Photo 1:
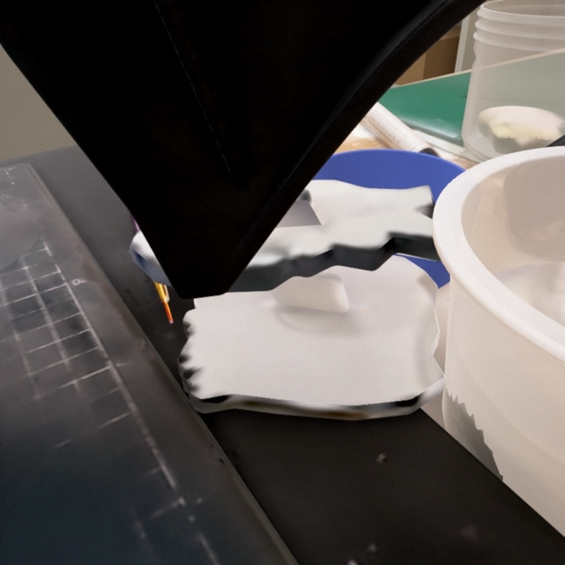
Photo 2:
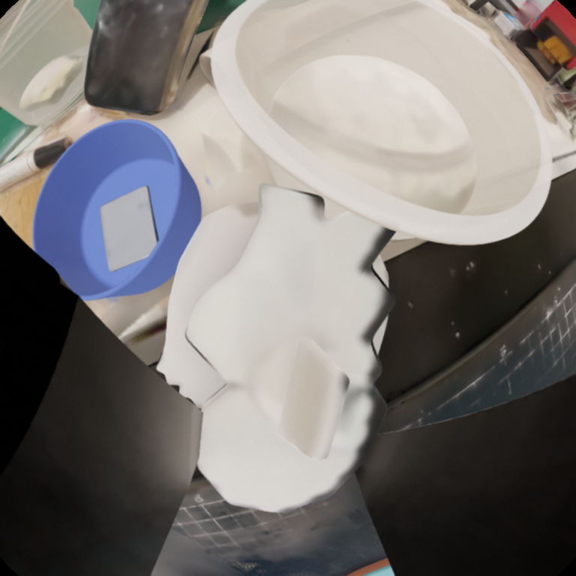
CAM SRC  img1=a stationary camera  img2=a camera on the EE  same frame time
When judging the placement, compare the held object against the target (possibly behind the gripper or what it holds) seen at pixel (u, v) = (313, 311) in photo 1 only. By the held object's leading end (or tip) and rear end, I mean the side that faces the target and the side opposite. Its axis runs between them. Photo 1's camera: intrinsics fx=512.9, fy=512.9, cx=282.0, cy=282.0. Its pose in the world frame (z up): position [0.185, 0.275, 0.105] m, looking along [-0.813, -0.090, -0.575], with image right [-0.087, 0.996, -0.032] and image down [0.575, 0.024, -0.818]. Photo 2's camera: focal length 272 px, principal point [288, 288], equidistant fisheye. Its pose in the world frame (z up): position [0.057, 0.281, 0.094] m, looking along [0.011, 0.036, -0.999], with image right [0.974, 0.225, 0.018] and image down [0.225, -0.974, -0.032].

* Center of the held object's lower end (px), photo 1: [286, 237]
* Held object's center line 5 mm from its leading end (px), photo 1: [284, 221]
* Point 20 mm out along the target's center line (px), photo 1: [313, 257]
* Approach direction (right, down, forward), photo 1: [0.03, 0.82, 0.57]
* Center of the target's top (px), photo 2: [274, 326]
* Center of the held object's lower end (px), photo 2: [290, 377]
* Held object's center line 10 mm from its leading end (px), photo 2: [292, 396]
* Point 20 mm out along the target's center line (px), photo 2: [272, 334]
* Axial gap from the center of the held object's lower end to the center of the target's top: 30.5 mm
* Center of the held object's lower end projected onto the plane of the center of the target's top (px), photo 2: [287, 351]
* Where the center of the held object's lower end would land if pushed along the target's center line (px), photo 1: [289, 322]
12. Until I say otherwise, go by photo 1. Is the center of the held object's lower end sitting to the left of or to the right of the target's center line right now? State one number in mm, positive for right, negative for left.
-7.8
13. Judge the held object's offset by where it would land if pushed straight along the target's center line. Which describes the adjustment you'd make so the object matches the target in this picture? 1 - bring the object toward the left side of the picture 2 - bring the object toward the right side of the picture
2
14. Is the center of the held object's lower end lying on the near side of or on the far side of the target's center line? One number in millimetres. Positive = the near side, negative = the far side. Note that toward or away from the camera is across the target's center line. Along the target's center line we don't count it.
5.8
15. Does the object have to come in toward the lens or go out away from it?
out
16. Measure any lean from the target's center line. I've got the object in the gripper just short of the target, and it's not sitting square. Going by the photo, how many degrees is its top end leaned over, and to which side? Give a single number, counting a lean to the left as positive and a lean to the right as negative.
5°
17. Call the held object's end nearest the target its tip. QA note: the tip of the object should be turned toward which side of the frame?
Left
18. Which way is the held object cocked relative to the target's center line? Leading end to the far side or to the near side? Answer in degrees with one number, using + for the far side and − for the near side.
2
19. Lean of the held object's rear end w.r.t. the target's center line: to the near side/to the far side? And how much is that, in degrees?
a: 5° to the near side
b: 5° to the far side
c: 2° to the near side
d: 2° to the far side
c
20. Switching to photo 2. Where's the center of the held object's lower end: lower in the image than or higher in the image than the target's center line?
Lower
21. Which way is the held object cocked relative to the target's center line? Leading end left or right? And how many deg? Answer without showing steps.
1° left
